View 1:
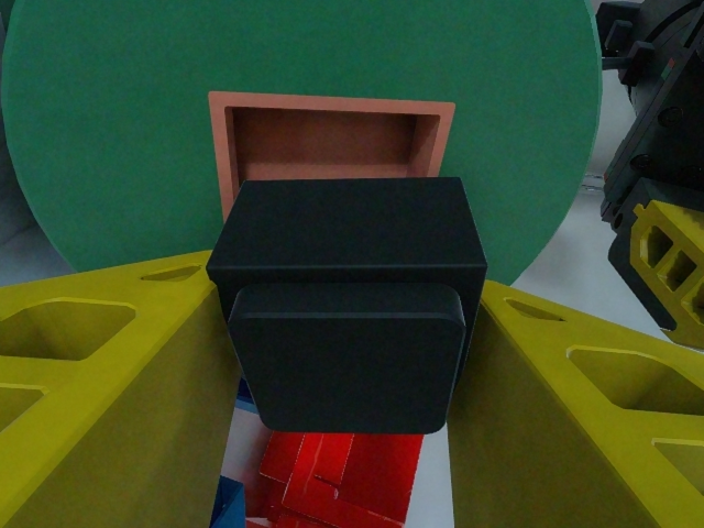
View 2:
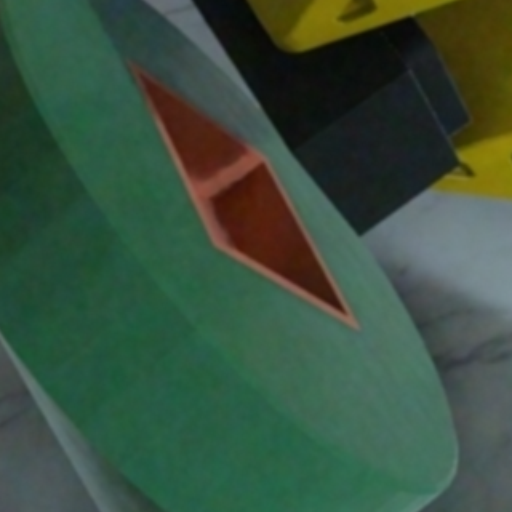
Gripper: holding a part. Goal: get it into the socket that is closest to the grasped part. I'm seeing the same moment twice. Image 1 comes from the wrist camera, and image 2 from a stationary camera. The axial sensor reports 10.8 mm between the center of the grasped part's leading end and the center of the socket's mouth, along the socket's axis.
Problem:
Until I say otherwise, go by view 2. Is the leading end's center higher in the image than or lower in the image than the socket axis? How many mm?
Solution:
5 mm higher
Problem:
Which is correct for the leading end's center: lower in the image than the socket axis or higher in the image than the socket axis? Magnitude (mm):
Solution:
5 mm higher
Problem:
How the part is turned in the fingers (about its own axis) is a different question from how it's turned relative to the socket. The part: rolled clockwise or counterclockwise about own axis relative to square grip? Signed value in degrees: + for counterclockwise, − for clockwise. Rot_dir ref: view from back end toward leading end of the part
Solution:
7
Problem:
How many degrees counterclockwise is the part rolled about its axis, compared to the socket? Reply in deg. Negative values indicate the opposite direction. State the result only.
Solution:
8
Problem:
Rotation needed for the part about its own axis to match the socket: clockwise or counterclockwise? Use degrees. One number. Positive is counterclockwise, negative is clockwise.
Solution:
-8
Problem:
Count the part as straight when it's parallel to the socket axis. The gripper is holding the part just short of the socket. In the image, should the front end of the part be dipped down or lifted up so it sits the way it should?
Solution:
down
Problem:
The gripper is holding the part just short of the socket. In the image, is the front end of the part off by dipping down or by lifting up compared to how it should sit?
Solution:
up
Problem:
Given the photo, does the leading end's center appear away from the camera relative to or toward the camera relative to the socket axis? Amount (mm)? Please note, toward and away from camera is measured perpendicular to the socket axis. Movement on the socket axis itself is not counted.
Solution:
0 mm
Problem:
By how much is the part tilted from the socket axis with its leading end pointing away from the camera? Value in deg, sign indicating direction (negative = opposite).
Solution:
-9
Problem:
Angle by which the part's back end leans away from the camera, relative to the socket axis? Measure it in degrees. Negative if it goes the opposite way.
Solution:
9
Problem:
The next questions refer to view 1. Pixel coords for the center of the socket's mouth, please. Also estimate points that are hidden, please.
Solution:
(330, 204)
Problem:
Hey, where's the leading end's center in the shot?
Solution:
(354, 260)
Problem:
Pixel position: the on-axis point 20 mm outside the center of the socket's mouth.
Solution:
(345, 278)
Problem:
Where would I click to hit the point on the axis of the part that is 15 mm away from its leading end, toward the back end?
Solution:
(351, 329)
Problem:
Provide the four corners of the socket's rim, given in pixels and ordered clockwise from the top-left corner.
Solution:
(223, 105), (441, 114), (404, 272), (241, 276)
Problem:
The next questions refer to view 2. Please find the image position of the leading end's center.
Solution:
(275, 120)
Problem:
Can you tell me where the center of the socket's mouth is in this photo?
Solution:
(243, 194)
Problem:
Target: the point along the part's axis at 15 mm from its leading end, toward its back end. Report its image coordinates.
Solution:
(359, 61)
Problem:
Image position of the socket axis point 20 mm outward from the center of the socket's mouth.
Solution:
(346, 108)
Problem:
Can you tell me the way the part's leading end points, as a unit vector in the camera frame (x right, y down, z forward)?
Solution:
[-0.82, 0.57, -0.07]
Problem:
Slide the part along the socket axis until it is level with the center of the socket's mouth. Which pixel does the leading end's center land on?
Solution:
(221, 166)
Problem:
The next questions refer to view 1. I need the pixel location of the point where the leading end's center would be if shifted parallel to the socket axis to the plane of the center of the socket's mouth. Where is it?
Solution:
(346, 223)
